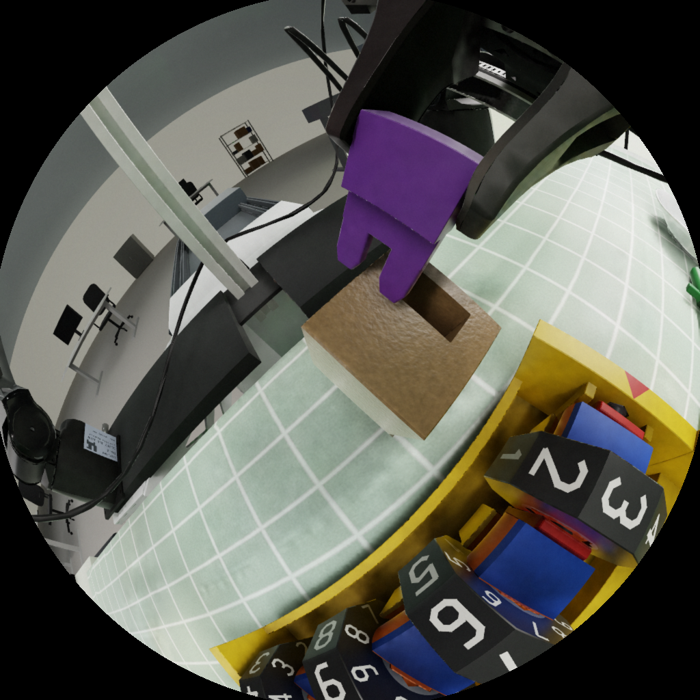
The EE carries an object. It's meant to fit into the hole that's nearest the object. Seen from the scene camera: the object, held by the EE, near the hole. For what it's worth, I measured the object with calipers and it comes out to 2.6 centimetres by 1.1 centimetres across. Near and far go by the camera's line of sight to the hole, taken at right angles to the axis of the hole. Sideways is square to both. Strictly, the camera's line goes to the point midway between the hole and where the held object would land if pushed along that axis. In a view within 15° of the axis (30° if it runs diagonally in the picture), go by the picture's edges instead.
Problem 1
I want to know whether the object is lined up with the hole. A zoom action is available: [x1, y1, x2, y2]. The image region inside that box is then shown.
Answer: [200, 60, 540, 400]
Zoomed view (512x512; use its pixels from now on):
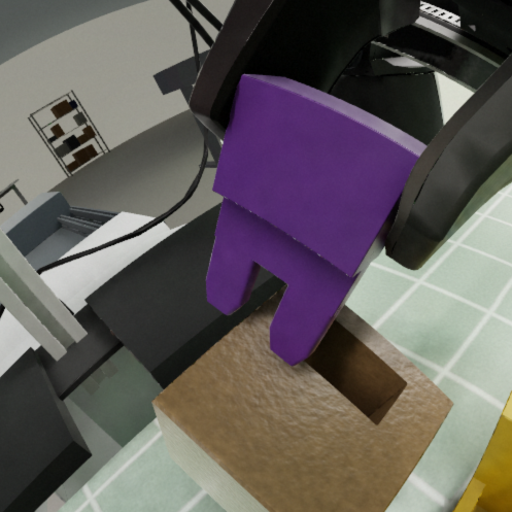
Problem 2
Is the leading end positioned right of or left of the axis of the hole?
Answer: Left
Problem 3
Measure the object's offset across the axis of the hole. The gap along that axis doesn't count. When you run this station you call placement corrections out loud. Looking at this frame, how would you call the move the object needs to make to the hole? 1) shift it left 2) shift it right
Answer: 2
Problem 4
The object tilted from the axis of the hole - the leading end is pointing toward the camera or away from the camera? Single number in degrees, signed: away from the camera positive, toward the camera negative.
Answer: -12
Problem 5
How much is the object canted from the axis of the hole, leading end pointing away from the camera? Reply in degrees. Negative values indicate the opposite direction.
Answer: -12
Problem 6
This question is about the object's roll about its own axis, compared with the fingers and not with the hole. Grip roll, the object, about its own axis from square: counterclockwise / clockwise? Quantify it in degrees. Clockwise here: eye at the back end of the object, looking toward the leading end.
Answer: Clockwise, 1°
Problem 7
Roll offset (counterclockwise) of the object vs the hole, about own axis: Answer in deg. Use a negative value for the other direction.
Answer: 1
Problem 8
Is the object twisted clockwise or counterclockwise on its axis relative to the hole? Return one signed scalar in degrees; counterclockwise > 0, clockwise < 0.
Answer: 1
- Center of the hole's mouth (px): (343, 359)
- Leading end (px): (252, 329)
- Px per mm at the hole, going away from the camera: 3.7
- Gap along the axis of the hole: 3.1 mm
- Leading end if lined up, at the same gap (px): (348, 352)
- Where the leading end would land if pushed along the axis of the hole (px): (250, 337)
